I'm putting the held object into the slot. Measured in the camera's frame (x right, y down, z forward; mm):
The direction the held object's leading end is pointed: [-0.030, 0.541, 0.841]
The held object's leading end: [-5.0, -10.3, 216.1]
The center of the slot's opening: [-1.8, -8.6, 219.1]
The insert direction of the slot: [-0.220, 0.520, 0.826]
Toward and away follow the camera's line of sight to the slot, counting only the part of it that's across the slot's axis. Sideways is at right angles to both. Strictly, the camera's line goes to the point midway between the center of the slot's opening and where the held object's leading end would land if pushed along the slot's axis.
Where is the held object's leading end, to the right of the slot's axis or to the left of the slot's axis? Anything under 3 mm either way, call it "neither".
Left

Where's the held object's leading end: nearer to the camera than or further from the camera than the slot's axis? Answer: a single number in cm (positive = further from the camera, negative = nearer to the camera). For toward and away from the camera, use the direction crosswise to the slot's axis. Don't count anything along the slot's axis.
-0.12

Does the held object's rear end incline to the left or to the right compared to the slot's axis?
Left
